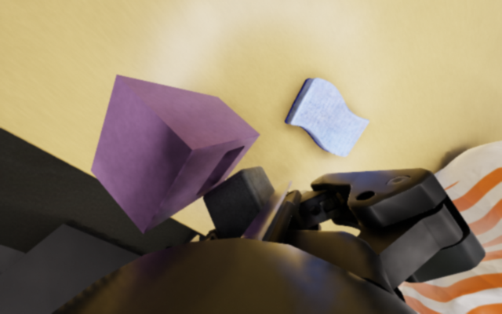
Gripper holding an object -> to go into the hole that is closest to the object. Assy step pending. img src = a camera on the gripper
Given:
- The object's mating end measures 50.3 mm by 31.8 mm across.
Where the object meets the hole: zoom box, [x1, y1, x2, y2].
[180, 130, 290, 240]
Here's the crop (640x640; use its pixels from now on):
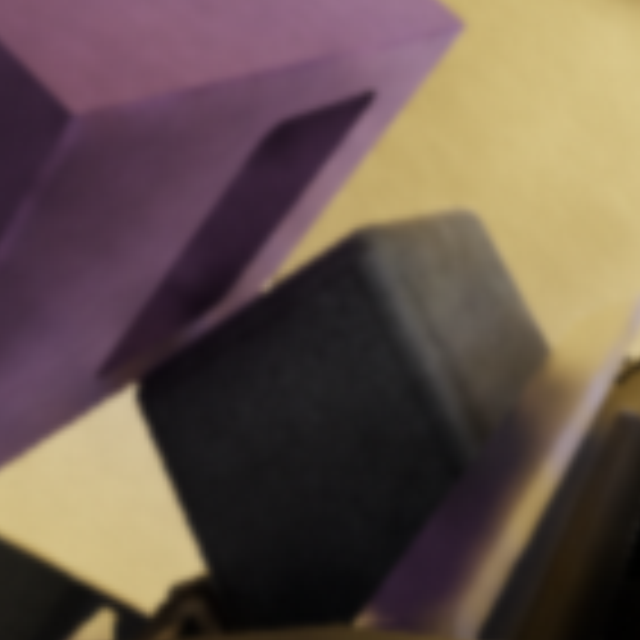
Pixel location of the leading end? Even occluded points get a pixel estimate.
(299, 286)
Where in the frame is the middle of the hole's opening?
(240, 231)
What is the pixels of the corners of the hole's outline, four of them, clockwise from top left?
(271, 123), (384, 86), (218, 307), (86, 387)
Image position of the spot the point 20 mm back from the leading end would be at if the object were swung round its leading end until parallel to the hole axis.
(398, 384)
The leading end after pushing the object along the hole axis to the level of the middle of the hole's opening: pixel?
(242, 229)
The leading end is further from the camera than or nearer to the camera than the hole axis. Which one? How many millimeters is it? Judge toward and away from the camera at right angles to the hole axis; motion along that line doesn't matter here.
Can't tell exactly from this view: probably between 8.0 mm nearer and 5.0 mm further. I'd look again from closer, or from another side.
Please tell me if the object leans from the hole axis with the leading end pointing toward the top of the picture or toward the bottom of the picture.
up
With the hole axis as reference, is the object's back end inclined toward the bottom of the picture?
yes
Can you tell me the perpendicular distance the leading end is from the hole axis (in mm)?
0.6
